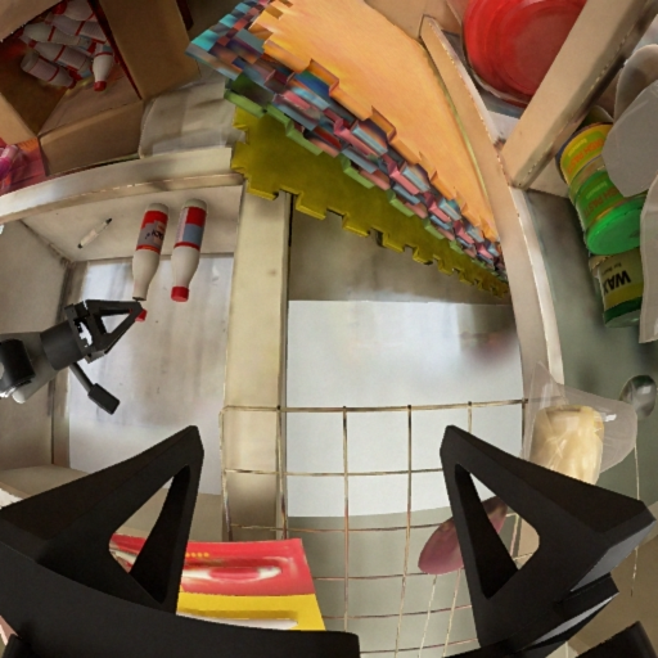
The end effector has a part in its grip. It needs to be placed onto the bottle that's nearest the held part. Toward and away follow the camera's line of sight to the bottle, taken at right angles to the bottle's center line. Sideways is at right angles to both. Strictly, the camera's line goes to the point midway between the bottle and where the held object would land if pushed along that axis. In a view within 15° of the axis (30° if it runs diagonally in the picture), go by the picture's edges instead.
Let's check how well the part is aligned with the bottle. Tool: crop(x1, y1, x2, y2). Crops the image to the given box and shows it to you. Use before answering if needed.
crop(90, 240, 220, 370)
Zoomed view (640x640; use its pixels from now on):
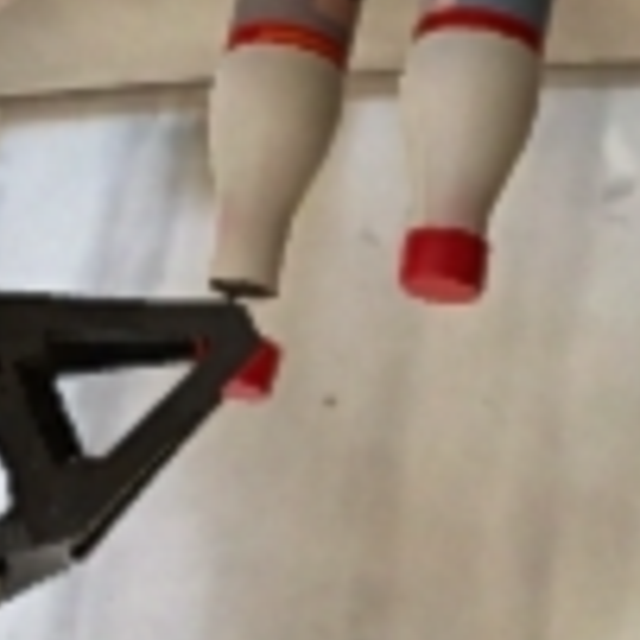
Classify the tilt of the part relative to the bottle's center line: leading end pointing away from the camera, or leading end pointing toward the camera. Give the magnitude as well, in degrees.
Away, 0.3°
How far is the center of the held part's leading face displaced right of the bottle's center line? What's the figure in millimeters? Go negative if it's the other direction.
2.3
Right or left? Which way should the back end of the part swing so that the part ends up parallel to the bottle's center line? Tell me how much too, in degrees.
Right, 6.9°
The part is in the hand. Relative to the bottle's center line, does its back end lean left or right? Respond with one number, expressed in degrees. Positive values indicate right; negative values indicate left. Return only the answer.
-6.9
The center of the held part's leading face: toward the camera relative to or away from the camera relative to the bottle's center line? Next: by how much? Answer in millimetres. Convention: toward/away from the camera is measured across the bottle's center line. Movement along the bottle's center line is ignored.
Can't tell exactly from this view: probably between 11.0 mm toward and 15.0 mm away. I'd look again from closer, or from another side.
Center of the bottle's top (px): x=243, y=289
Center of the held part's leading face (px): x=242, y=341
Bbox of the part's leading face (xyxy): [202, 324, 283, 357]
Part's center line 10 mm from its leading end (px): x=233, y=374
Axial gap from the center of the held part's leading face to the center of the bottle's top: 14.1 mm
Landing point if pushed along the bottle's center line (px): x=250, y=293
